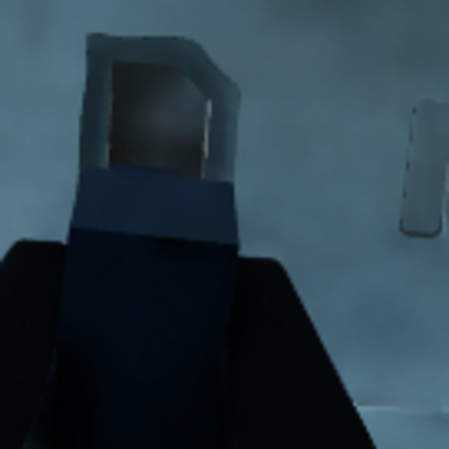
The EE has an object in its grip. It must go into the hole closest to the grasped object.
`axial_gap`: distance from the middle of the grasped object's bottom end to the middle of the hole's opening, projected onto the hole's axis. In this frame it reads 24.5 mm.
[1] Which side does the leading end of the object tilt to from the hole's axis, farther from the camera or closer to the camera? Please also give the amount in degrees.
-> farther, 3°
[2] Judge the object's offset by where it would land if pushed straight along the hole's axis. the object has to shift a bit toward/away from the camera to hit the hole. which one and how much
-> toward, 1.8 mm
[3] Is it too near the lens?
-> No
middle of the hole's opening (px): (156,153)
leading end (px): (147,258)
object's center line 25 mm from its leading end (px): (139,366)
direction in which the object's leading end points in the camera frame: [0.03, -0.22, 0.98]
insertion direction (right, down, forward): [0.02, -0.26, 0.96]
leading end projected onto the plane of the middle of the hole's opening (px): (153,171)
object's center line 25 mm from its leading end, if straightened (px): (139,382)
